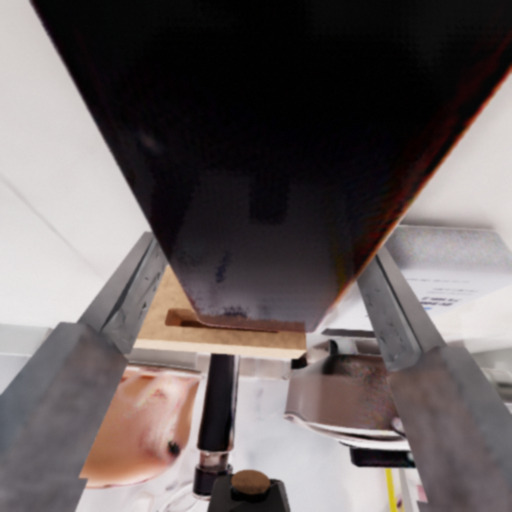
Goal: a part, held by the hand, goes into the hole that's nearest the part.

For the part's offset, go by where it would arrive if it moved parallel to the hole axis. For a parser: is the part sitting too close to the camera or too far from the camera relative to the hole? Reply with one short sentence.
It is too close to the camera.
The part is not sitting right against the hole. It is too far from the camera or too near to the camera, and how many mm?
Too near to the camera, by 9.5 mm.
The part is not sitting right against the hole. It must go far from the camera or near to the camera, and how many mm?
Far from the camera, by 9.5 mm.
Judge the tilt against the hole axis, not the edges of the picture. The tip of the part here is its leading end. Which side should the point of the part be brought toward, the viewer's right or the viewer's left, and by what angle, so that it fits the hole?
The viewer's right, 2°
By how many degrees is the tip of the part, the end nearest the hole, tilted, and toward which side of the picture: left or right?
2° to the left
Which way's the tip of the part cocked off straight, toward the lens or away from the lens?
Toward
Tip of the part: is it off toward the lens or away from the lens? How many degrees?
Toward the lens, 4°
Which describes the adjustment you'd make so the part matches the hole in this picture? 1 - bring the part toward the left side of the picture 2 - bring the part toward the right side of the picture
1
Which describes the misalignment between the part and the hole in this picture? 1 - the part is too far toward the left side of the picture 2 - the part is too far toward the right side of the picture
2
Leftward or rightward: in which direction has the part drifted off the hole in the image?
Rightward
